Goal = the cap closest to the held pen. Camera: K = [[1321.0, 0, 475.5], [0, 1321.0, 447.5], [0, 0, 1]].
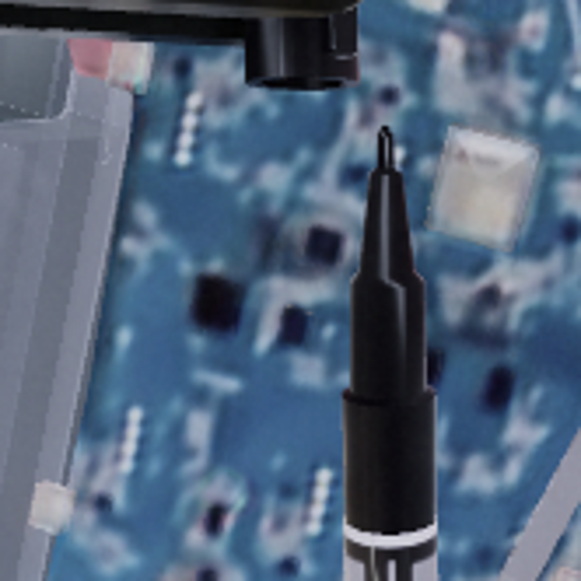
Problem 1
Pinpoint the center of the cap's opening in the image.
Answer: (303, 82)

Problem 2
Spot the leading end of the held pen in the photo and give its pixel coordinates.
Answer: (385, 125)

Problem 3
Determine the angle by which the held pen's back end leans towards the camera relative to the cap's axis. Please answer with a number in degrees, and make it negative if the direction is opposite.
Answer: -12

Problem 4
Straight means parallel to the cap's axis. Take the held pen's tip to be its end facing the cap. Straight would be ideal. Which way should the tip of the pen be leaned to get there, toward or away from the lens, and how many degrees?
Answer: Away from the lens, 12°

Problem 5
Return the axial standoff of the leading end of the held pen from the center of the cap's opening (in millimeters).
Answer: 4 mm

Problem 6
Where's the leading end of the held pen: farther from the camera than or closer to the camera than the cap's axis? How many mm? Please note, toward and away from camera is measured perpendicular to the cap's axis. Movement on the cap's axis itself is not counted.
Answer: Hard to tell from this view: somewhere between 10 mm closer and 1 mm farther. A closer look or another angle would help.

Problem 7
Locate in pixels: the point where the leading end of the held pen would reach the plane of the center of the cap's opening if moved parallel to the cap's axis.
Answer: (385, 80)

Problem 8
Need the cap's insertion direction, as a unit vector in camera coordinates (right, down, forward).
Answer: [0.01, -0.99, -0.14]
